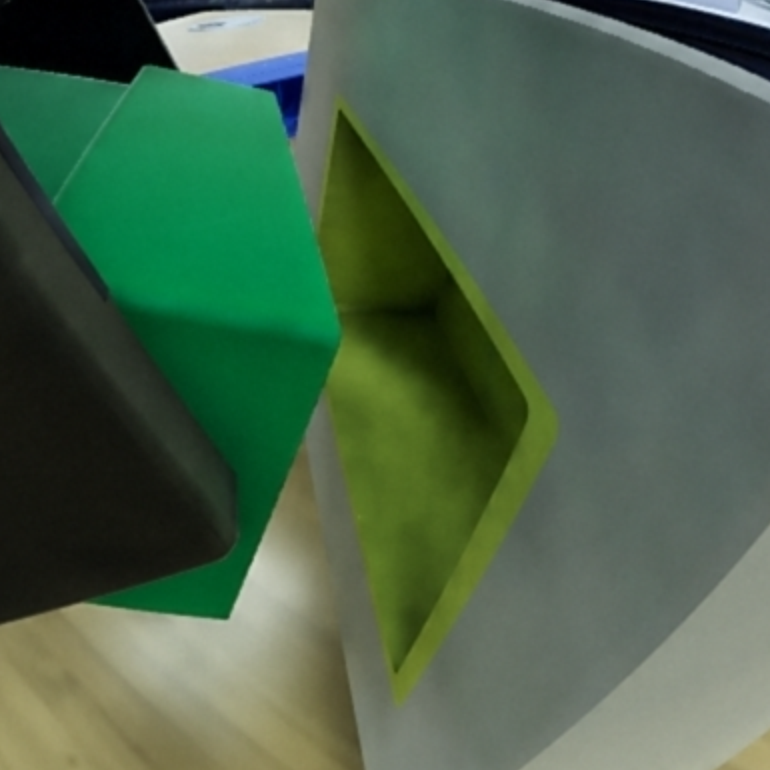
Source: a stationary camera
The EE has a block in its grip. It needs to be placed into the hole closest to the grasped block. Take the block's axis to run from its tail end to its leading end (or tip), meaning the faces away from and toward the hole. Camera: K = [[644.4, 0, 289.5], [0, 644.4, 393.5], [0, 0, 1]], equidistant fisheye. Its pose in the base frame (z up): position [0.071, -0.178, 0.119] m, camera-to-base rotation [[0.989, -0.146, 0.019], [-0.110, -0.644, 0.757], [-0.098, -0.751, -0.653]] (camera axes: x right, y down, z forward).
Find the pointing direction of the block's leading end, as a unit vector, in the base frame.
[0.93, -0.03, -0.37]
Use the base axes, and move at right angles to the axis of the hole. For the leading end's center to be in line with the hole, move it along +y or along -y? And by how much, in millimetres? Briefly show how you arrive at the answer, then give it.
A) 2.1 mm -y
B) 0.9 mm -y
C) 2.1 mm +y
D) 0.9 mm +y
Move down in the image ≈ 4.2 mm, along [-0.18, -0.54, -0.82]
Move farther from the camera ≈ 1.6 mm, along [-0.12, 0.84, -0.52]
y: 4.2 × -0.54 + 1.6 × 0.84 = -0.9 mm
=> B
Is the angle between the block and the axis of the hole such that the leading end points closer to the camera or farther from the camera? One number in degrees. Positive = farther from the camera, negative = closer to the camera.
4
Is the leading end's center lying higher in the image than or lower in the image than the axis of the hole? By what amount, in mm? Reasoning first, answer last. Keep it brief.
Leading end at (254, 290), hole at (366, 333)
Gap along the axis ≈ 13.2 mm
Pushed straight in, it lands at (371, 296)
Its miss has a component of 37.1 px up in the image
Scale that way ≈ 8.79 px/mm
Offset = 37.1 / 8.79 = 4.2 mm
=> Higher, 4.2 mm
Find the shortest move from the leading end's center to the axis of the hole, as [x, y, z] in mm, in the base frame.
[-1.0, -0.9, -4.3]
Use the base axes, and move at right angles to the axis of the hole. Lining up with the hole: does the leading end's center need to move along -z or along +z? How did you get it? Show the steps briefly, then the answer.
Move down in the image ≈ 4.2 mm, along [-0.18, -0.54, -0.82]
Move farther from the camera ≈ 1.6 mm, along [-0.12, 0.84, -0.52]
z: 4.2 × -0.82 + 1.6 × -0.52 = -4.3 mm
=> -z
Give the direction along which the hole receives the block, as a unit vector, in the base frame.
[0.98, 0.00, -0.22]
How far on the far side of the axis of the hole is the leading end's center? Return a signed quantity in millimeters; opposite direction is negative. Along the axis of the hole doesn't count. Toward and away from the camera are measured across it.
-1.6
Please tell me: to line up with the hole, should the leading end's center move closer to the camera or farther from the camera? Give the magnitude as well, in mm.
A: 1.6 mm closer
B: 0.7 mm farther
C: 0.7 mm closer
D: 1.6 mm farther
D
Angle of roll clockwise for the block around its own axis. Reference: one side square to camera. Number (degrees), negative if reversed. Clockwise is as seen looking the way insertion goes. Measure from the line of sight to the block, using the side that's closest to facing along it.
29
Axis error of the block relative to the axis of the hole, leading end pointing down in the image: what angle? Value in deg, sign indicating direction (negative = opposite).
9
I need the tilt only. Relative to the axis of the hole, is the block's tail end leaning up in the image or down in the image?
Up
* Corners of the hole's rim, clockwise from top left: (338, 106), (532, 409), (394, 677), (307, 307)
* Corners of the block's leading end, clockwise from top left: (274, 91), (345, 337), (227, 625), (223, 274)
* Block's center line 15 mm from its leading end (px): (118, 264)
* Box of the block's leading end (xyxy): [223, 91, 345, 625]
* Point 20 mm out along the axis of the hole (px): (190, 327)
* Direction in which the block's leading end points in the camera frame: [0.96, 0.16, 0.24]
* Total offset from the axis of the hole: 4.5 mm
